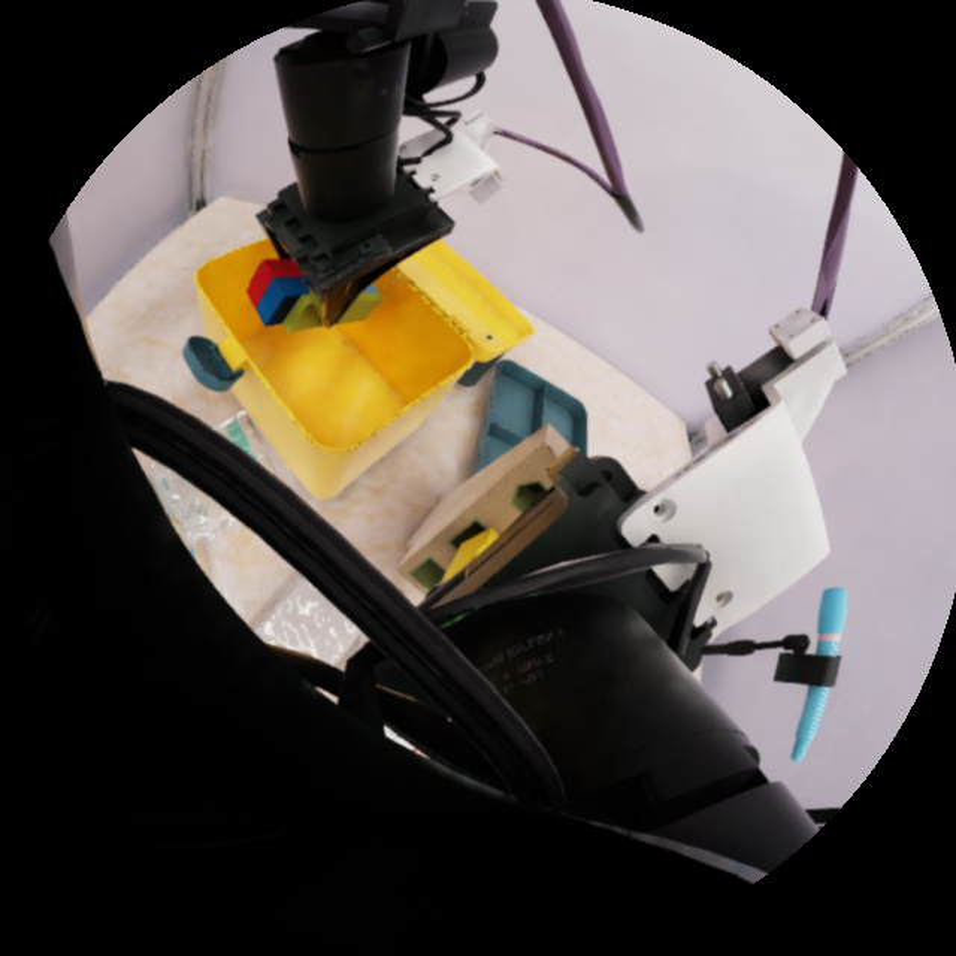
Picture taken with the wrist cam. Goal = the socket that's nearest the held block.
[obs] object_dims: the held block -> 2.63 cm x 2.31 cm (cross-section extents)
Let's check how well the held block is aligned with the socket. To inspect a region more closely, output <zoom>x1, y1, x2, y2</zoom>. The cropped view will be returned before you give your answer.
<zoom>420, 480, 570, 630</zoom>
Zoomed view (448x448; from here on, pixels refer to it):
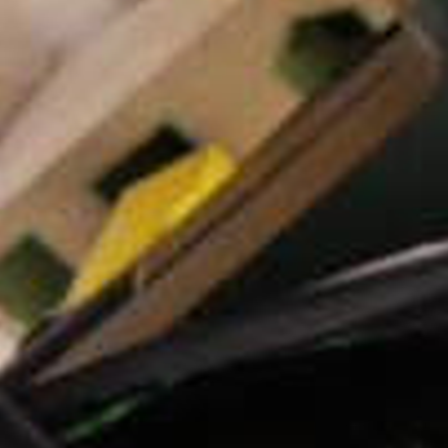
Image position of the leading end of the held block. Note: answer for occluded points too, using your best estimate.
(199, 204)
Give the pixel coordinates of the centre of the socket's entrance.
(166, 191)
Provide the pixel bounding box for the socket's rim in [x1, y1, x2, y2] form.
[90, 123, 247, 253]
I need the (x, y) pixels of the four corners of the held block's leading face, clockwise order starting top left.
(123, 189), (214, 139), (278, 217), (186, 262)
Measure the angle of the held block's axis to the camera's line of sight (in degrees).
38°
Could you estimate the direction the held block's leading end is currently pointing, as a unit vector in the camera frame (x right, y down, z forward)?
[0.25, -0.40, 0.88]
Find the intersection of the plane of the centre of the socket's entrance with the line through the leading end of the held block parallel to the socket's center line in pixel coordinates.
(200, 202)
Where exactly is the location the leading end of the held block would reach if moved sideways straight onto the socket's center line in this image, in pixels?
(166, 192)
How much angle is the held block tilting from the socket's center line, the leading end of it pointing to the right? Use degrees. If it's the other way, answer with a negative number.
0
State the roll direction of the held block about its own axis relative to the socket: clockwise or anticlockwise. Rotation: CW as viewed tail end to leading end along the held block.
Clockwise
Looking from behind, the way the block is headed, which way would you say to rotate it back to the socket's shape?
Counterclockwise.
